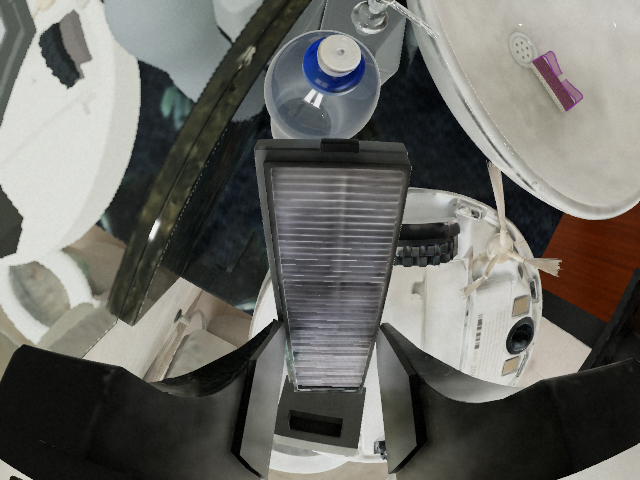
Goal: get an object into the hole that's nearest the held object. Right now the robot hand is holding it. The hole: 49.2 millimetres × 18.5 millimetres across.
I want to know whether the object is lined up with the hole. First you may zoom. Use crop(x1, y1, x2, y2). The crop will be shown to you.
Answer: crop(150, 140, 470, 460)
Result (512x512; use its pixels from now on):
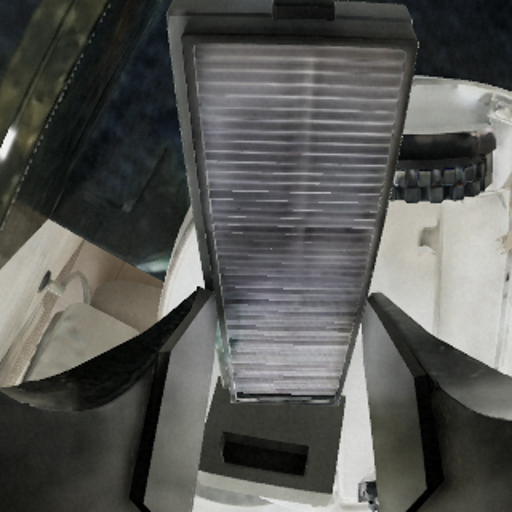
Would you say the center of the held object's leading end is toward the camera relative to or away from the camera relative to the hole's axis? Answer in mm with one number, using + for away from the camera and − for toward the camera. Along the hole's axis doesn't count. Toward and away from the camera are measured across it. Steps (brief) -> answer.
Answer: Leading end at (280,391), hole at (262,453)
Gap along the axis ≈ 100.9 mm
Pushed straight in, it lands at (279,459)
Its miss has a component of 6.5 px toward the camera
Scale that way ≈ 1.67 px/mm
Offset = 6.5 / 1.67 = 3.9 mm
Final answer: -3.9
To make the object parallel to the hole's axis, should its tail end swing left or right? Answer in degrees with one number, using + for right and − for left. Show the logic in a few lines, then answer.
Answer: Leading end at (280,391)
50 mm back along its center line: (282,324)
If it were straight, that would be at (280,327)
The difference has a component of 1.9 px right
At about 3.29 px/mm, that's 1.9 / 3.29 = 0.6 mm
Its tail end leans asin(0.6 / 50) = 1° that way, so its leading end points left
Final answer: -1
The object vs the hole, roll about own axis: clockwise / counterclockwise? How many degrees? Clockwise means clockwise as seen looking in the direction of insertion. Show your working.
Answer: Across its leading end, its midline runs from (222,388) to (337,391)
Matched to the hole, that would run from (224,381) to (337,399)
So it's rolled about 9° counterclockwise
Final answer: Counterclockwise, 9°
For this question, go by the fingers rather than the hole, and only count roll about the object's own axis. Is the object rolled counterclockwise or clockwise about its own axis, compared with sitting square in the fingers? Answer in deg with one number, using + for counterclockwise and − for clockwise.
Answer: 0
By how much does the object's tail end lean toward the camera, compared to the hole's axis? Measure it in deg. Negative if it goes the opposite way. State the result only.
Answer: -1
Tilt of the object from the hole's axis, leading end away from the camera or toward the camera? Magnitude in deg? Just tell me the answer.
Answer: Toward, 1°
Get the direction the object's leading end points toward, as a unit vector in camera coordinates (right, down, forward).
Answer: [0.00, 0.76, 0.65]
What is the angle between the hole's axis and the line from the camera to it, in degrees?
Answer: 16°
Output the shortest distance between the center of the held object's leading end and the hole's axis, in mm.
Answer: 10.0 mm
